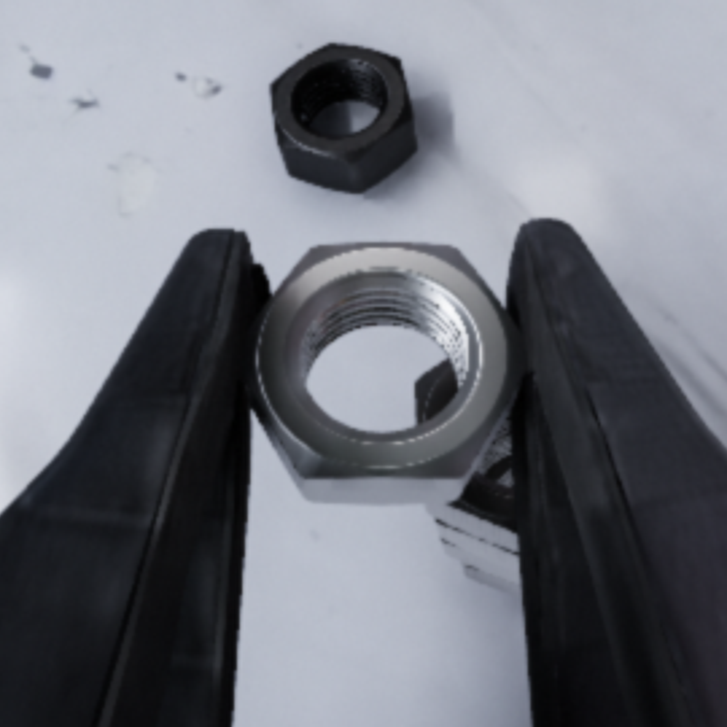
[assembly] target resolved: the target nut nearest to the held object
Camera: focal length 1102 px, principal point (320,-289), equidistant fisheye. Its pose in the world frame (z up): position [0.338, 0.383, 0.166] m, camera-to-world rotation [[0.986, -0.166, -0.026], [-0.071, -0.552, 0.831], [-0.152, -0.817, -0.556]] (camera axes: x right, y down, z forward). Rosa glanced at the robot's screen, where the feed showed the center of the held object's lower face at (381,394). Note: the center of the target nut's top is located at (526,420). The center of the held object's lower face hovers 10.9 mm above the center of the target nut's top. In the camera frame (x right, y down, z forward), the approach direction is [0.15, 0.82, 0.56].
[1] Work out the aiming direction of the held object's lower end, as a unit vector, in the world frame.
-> [-0.12, 0.04, -0.99]

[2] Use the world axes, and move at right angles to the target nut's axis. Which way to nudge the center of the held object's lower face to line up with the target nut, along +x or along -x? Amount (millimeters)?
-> 14 mm +x

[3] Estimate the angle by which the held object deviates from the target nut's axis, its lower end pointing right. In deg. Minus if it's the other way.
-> -7

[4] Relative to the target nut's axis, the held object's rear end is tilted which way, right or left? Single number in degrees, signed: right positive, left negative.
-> 7

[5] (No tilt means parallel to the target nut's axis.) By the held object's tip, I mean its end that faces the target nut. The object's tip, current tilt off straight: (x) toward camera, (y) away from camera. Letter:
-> y

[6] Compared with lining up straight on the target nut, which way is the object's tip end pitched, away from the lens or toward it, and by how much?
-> Away from the lens, 2°

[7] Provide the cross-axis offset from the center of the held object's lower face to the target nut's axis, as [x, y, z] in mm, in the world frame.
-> [13.8, -1.6, 0.0]

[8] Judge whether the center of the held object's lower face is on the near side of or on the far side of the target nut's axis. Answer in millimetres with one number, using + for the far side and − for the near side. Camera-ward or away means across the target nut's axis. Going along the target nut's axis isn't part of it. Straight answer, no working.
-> 2

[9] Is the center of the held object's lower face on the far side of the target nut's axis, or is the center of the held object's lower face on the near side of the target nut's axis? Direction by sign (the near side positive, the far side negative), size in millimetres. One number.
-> -2
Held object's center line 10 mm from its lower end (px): (383,361)
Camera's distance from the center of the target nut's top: 12.3 cm
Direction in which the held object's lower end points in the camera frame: [0.03, 0.81, 0.59]
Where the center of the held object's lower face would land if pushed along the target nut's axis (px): (392,427)
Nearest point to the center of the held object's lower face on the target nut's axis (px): (526,386)
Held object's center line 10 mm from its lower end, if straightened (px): (369,358)
